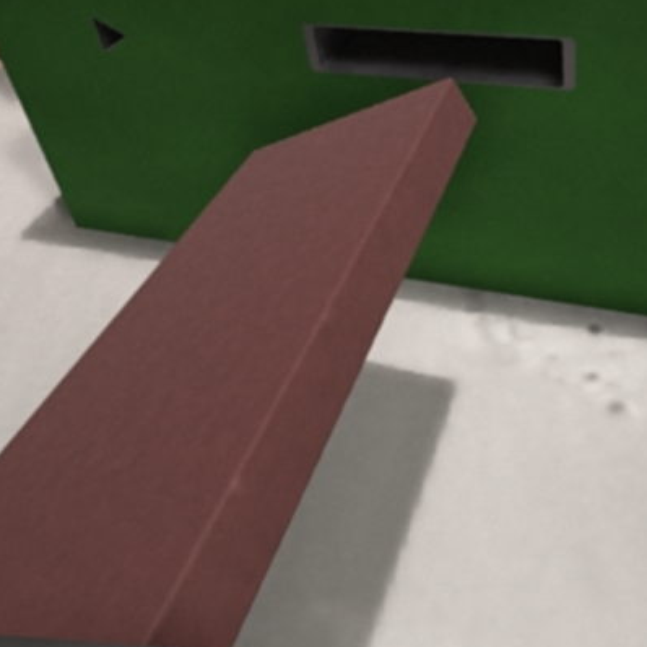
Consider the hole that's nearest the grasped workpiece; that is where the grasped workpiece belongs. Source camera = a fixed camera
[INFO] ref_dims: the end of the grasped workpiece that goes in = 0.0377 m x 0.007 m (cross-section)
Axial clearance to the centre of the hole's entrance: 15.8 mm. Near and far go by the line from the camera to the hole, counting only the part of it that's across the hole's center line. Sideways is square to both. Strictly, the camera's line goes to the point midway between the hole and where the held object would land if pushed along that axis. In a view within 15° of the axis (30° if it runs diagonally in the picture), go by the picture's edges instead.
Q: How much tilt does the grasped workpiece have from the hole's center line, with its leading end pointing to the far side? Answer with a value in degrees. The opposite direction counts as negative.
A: 0
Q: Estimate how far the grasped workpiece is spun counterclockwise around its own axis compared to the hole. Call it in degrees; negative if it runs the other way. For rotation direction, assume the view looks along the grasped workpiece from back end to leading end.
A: 25
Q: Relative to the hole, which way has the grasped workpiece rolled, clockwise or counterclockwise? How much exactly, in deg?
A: counterclockwise, 25°
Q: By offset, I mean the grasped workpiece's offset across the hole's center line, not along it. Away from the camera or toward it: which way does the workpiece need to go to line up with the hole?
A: toward
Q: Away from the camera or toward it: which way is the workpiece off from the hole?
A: away
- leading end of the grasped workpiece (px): [358, 135]
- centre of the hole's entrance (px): [433, 55]
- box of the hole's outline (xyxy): [311, 26, 563, 87]
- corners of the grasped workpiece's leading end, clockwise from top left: [253, 149], [453, 74], [479, 118], [279, 185]
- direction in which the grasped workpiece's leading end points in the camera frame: [0.33, -0.60, 0.73]
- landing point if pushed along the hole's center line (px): [396, 77]
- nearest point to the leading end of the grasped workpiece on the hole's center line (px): [397, 113]
